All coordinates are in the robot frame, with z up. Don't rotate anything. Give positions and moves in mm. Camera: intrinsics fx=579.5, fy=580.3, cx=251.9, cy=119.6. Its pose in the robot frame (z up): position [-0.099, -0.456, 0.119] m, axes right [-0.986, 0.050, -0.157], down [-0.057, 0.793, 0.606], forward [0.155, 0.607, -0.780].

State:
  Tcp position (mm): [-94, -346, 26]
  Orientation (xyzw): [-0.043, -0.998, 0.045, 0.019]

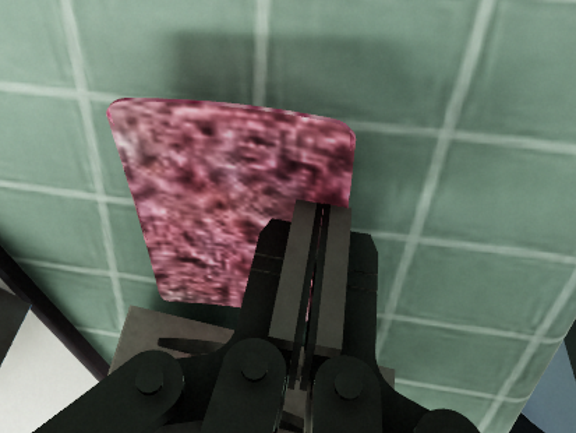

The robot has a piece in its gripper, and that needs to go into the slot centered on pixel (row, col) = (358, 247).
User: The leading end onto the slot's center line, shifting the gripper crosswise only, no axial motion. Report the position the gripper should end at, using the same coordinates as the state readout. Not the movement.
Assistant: [-97, -341, 38]
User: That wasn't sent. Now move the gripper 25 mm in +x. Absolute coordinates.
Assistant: [-69, -346, 26]
